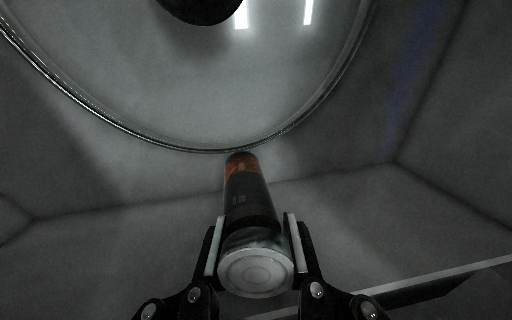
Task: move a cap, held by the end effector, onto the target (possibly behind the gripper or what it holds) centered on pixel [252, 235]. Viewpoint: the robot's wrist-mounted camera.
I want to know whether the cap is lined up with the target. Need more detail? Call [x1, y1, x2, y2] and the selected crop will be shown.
[170, 190, 300, 320]
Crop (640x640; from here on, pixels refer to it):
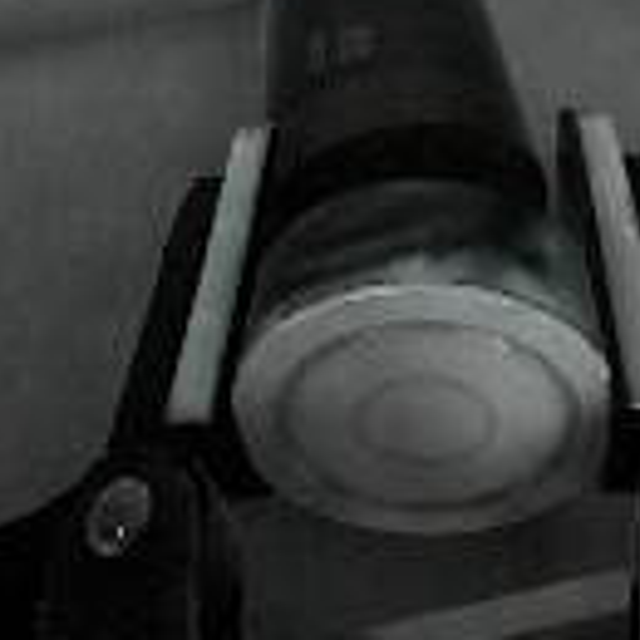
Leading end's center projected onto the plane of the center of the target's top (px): [409, 204]
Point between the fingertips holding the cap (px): [428, 141]
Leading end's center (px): [425, 306]

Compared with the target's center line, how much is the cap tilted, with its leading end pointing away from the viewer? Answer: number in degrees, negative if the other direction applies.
8

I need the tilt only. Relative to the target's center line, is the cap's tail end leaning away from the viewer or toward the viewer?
Toward
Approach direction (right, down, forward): [-0.15, -0.51, 0.85]
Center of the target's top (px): [407, 224]
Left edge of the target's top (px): [258, 253]
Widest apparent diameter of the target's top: 294 px
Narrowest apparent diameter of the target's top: 179 px

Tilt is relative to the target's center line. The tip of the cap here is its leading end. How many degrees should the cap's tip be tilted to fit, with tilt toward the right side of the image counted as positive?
-9°

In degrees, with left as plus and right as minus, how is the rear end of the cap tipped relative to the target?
+9°

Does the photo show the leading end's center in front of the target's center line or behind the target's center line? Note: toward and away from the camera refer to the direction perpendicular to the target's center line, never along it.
In front

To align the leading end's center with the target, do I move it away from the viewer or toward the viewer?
Away
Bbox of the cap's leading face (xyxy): [256, 180, 596, 412]
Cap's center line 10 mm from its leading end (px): [424, 395]
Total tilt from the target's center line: 12°
